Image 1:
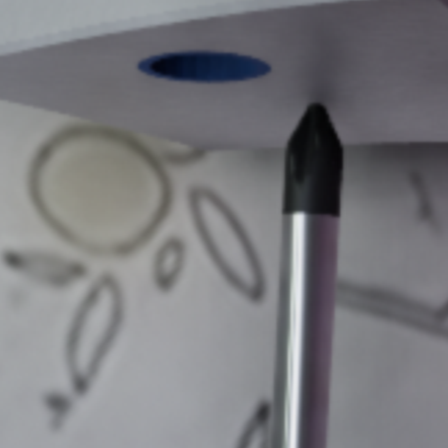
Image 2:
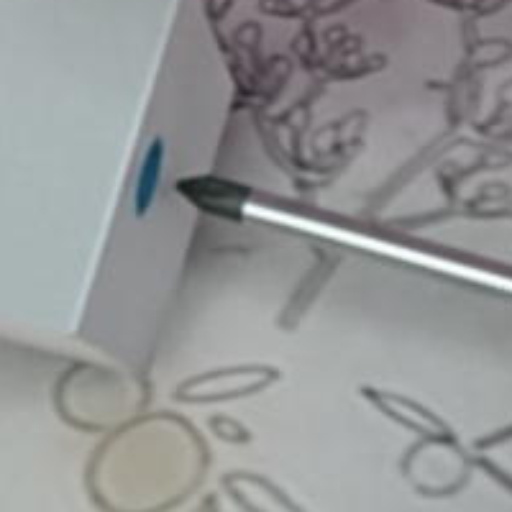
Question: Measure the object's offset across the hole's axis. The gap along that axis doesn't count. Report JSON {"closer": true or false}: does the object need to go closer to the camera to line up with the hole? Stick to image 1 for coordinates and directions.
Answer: {"closer": true}

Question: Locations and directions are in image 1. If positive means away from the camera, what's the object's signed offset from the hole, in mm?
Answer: +8.8 mm

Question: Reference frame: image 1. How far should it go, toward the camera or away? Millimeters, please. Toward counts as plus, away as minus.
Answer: +8.8 mm

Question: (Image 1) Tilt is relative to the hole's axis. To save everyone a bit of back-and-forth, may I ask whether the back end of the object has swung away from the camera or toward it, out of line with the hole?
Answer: Away

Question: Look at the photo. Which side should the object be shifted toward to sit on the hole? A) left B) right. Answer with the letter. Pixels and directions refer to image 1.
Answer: A

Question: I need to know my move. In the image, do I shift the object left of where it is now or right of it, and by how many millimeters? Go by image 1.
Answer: Left of it, 7.2 mm

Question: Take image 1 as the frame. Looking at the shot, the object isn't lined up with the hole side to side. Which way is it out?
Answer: Right
